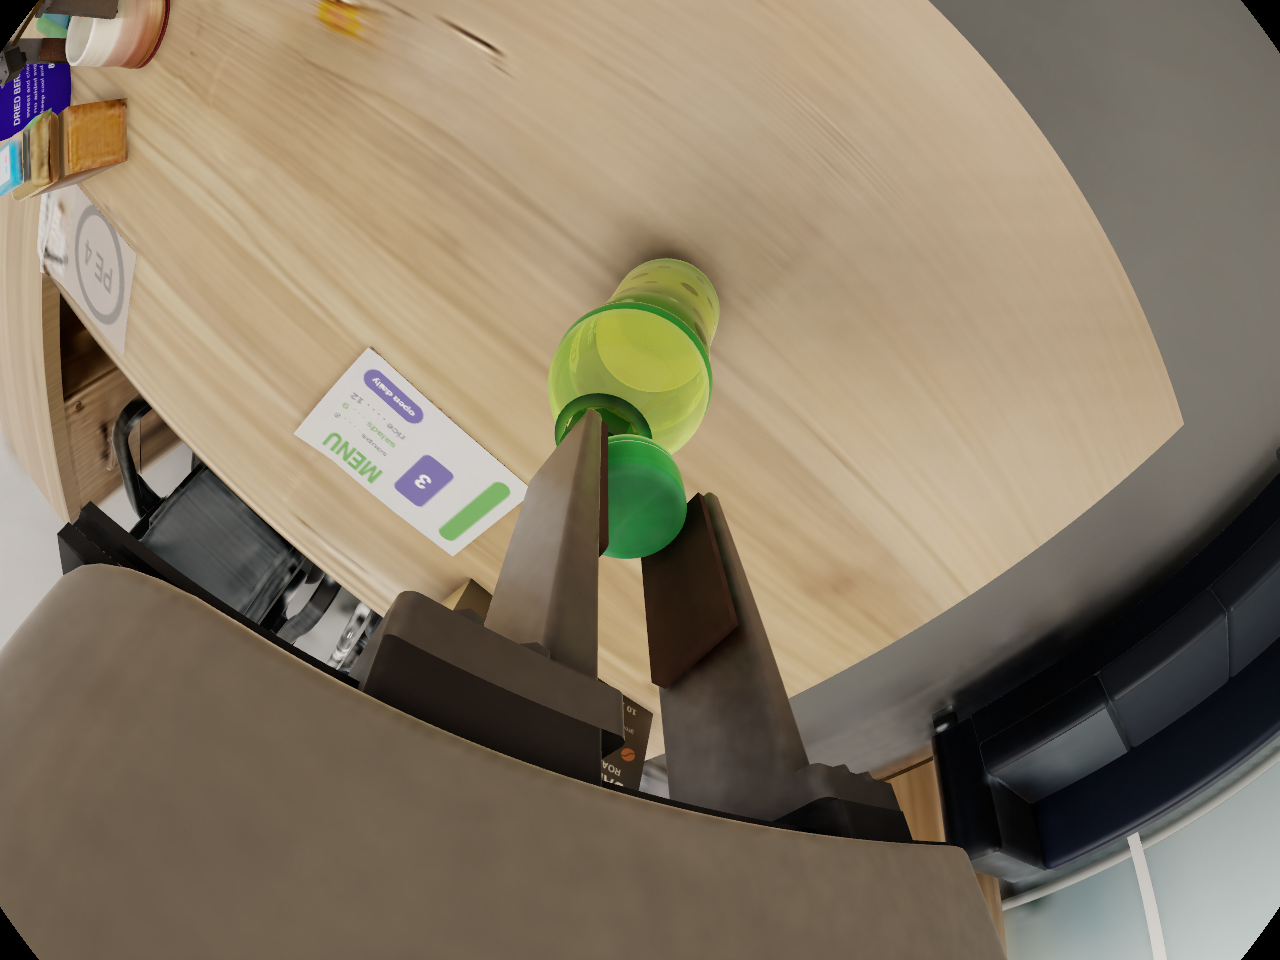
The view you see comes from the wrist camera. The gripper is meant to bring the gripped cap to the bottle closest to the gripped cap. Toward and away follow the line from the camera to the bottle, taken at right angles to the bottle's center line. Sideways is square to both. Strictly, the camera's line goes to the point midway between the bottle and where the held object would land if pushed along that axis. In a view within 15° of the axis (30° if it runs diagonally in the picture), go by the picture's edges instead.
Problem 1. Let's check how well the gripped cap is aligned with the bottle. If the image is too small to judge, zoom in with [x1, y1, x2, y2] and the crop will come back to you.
[480, 290, 790, 600]
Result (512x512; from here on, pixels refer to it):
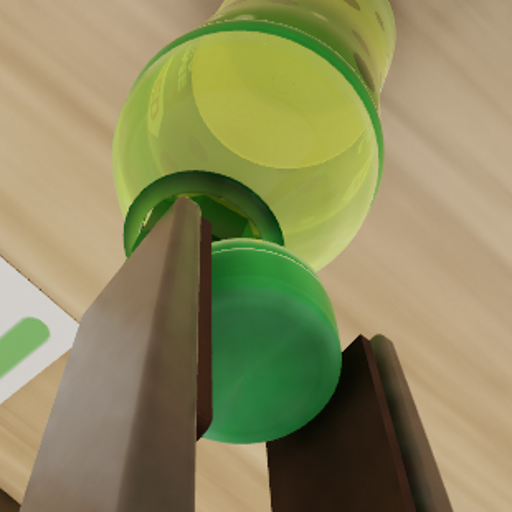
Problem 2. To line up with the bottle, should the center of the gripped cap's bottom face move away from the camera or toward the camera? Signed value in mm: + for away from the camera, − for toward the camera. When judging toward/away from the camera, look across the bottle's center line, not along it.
8
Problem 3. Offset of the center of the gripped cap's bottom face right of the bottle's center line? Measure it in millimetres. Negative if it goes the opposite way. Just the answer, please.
11
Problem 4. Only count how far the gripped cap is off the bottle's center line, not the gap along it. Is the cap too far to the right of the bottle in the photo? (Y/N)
Y
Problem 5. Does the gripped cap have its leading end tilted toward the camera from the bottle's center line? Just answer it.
no
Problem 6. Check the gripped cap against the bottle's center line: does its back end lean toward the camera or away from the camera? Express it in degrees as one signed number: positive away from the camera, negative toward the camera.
-5
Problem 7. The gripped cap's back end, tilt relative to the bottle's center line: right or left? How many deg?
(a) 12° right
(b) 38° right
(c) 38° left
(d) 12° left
a
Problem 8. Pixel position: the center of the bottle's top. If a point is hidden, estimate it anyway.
[185, 282]
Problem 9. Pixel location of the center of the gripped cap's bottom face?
[240, 318]
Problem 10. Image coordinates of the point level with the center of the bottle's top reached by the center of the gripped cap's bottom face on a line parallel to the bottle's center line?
[256, 271]
